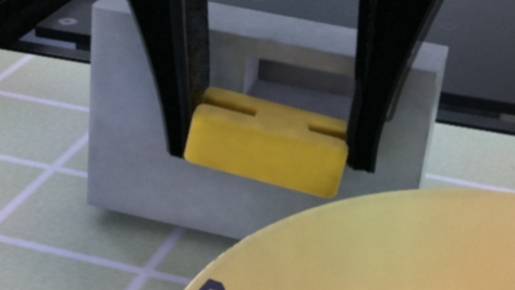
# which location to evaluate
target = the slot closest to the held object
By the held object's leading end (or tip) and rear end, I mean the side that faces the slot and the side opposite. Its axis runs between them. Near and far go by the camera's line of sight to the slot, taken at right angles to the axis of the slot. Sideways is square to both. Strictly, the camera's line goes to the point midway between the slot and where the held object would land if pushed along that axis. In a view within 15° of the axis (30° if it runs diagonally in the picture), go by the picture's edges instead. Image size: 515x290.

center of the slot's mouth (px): [314, 91]
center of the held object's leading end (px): [274, 125]
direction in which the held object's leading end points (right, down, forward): [0.10, -0.31, 0.94]
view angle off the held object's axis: 19°
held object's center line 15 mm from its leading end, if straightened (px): [257, 153]
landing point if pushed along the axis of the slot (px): [291, 97]

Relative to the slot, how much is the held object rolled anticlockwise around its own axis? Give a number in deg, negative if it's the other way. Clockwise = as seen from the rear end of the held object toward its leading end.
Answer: -7

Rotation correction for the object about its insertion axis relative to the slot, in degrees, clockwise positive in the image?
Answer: -7

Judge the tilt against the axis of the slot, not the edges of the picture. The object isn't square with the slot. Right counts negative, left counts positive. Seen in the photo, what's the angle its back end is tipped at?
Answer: -5°

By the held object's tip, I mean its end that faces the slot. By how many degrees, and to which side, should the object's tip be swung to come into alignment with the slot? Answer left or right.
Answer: 5 degrees, right

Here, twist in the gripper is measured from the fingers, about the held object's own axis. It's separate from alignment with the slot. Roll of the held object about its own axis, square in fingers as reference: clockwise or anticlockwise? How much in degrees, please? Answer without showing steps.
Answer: 11° clockwise

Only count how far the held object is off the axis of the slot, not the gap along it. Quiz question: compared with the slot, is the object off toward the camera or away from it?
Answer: Away from it

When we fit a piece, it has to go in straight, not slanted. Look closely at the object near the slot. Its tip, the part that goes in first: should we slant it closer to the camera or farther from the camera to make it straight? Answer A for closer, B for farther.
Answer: A
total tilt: 12°
